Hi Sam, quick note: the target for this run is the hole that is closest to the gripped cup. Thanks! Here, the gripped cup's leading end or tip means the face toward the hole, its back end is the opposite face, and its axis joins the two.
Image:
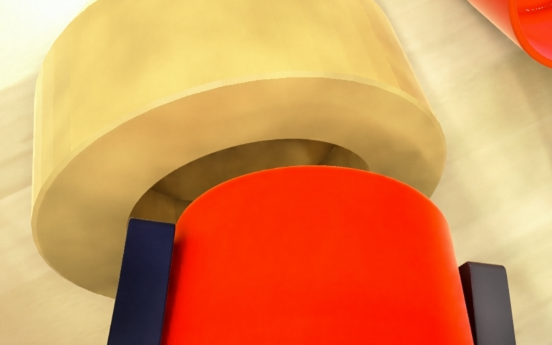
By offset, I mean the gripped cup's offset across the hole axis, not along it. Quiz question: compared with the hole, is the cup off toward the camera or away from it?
Toward it
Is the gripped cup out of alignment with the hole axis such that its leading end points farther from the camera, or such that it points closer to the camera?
Farther
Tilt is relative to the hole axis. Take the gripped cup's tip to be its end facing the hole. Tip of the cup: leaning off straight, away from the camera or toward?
Away
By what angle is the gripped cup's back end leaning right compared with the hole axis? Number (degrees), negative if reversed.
-14
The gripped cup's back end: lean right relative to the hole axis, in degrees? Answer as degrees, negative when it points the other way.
-14
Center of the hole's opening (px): (256, 216)
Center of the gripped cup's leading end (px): (312, 234)
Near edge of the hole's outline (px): (233, 145)
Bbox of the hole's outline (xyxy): [126, 138, 374, 275]
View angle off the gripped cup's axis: 62°
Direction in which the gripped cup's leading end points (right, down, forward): [-0.01, -0.79, 0.62]
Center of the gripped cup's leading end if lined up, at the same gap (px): (268, 269)
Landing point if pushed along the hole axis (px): (296, 179)
